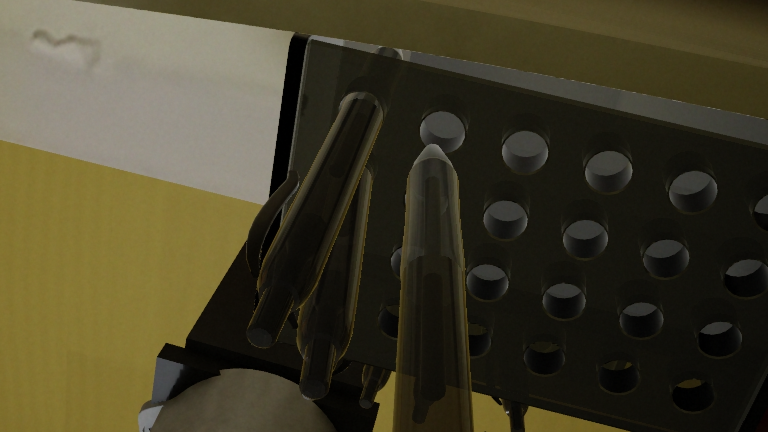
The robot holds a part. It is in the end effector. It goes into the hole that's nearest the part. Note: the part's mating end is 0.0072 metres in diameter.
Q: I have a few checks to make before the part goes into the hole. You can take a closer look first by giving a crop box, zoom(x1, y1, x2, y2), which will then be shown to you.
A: zoom(340, 60, 530, 250)
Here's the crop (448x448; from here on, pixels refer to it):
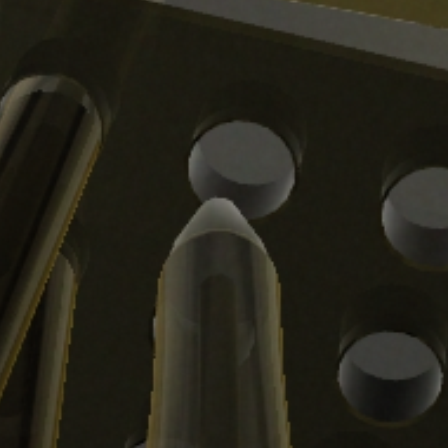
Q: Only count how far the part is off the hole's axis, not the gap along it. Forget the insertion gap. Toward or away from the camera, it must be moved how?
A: Away from the camera
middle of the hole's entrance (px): [241, 172]
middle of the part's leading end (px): [218, 211]
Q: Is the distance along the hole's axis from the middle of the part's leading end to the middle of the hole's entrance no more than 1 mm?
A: no
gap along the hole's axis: 19.5 mm
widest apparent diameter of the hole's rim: 107 px
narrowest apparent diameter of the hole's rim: 98 px
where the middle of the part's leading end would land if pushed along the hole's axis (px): [239, 137]
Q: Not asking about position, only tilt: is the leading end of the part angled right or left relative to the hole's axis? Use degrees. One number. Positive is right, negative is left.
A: -6
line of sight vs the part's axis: 23°
